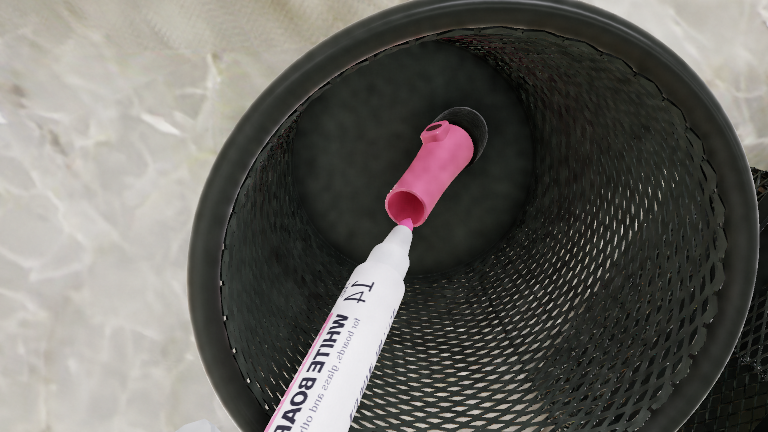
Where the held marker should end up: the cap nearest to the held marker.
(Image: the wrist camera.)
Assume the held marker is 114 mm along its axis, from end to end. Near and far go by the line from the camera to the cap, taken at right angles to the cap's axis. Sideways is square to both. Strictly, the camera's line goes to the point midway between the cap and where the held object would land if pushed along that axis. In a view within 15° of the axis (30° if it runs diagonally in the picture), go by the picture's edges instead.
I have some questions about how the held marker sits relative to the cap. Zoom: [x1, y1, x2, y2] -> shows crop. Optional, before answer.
[330, 160, 470, 300]
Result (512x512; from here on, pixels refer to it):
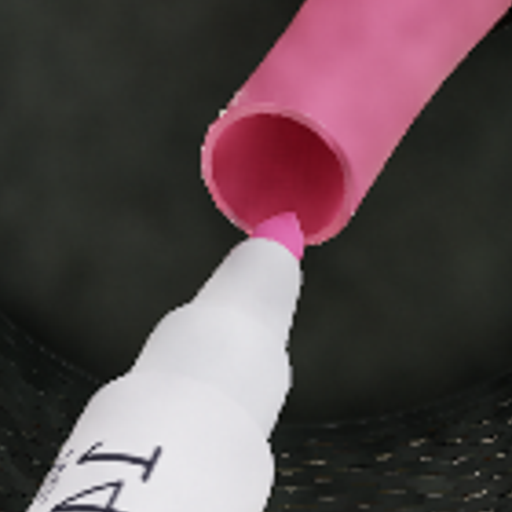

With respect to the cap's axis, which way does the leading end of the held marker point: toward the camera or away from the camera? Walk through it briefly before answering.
If it were straight, the held marker would be seen about 38° from end-on
It's seen about 35° from end-on
Its tail end leans 38 - 35 = 3° toward the camera, so its leading end points away from the camera
So: Away

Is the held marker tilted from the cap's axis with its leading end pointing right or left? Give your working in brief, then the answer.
Leading end at [290, 216]
20 mm back along its center line: [199, 405]
If it were straight, that would be at [166, 399]
The difference has a component of 30.4 px right
At about 18.1 px/mm, that's 30.4 / 18.1 = 1.7 mm
Its tail end leans asin(1.7 / 20) = 5° that way, so its leading end points left
So: Left

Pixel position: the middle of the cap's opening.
[277, 176]

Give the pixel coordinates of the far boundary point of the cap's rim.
[245, 223]

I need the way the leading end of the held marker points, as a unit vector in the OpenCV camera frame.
[0.29, -0.52, 0.81]

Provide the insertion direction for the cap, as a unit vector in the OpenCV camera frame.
[0.38, -0.50, 0.78]

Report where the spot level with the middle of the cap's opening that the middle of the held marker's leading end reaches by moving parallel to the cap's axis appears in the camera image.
[306, 193]
